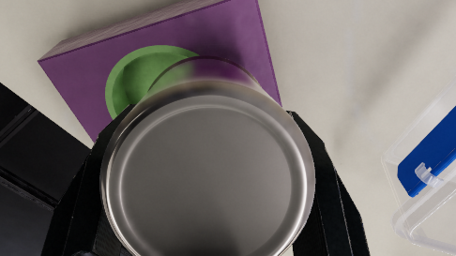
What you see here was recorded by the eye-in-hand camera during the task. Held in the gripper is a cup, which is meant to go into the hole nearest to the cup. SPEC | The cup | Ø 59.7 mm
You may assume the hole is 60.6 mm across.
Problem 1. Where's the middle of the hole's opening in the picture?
(168, 104)

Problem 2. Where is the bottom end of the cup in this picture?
(206, 120)

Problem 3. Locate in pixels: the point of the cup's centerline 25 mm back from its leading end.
(206, 133)

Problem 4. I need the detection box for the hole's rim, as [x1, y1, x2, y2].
[112, 52, 223, 147]

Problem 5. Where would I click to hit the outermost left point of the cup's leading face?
(142, 108)

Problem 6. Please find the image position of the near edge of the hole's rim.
(175, 53)

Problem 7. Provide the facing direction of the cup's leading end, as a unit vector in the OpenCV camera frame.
[-0.05, -0.20, 0.98]

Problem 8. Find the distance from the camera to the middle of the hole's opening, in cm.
17.0 cm

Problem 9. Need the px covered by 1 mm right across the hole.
1.9

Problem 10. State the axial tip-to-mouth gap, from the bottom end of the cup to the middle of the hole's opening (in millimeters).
24.2

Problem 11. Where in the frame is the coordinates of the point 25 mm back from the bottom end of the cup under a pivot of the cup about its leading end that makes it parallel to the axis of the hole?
(203, 156)

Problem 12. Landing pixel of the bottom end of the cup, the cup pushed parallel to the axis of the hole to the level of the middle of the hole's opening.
(208, 94)

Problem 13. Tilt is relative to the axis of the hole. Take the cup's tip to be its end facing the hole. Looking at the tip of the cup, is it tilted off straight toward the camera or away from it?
Away

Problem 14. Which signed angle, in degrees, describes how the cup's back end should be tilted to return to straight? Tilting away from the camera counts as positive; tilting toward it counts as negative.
+23°

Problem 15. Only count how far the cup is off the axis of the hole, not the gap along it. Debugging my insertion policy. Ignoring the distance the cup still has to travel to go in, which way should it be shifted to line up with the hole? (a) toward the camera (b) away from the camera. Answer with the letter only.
b
